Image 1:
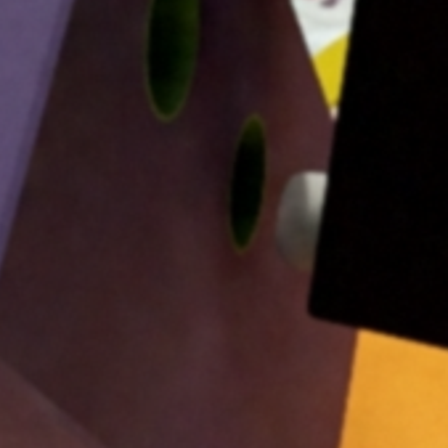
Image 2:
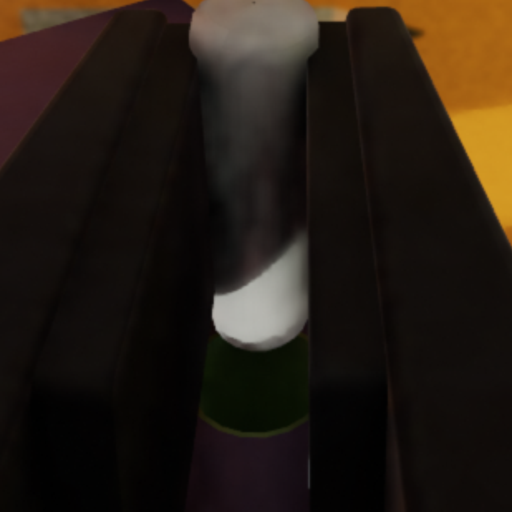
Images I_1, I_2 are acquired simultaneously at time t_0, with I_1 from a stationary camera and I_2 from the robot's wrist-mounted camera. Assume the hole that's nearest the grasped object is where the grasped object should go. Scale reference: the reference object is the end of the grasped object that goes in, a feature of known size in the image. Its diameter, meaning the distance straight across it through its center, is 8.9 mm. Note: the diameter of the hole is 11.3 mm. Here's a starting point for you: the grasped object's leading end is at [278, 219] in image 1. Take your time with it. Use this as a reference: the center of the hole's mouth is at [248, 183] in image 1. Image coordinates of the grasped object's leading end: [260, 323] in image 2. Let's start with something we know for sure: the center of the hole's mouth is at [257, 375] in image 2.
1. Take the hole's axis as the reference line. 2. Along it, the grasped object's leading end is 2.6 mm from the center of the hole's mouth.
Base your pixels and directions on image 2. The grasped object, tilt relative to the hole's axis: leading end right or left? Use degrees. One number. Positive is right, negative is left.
0
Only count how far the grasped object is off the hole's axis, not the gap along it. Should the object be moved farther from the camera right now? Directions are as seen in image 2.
No
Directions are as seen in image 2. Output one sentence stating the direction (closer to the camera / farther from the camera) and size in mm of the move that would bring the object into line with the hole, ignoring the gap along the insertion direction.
Move it 3 mm closer to the camera.
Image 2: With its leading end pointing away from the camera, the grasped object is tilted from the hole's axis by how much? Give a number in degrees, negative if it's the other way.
1
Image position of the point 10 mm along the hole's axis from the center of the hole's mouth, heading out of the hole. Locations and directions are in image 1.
[360, 194]
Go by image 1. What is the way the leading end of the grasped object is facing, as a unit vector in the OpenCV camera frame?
[-0.98, -0.06, 0.20]
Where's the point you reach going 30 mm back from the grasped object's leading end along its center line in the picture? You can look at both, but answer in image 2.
[255, 25]
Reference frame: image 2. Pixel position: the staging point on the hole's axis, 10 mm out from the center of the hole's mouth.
[256, 289]
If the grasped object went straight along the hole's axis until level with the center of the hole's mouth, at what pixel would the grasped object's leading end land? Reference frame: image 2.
[260, 345]
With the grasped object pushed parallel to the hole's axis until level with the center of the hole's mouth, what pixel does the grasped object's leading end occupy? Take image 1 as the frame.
[250, 216]
